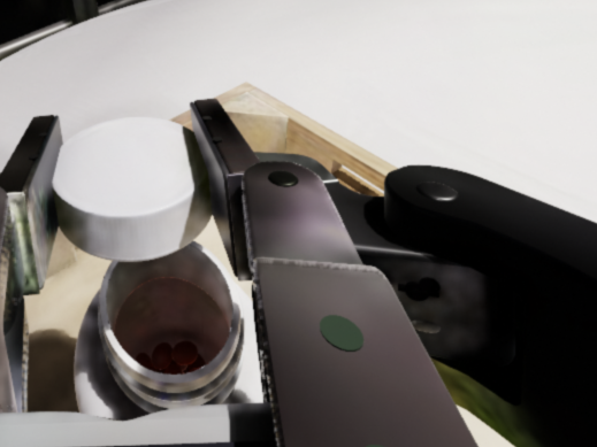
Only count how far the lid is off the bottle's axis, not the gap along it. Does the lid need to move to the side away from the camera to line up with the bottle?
No
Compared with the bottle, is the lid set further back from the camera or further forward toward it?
Further back
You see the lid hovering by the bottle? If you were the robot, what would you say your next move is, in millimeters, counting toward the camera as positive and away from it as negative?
+12 mm
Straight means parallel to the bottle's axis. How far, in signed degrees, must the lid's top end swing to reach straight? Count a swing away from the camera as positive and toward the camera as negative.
-10°
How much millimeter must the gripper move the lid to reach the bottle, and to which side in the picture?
5 mm to the right
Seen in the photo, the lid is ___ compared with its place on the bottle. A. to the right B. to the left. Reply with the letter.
B
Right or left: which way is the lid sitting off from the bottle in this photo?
left
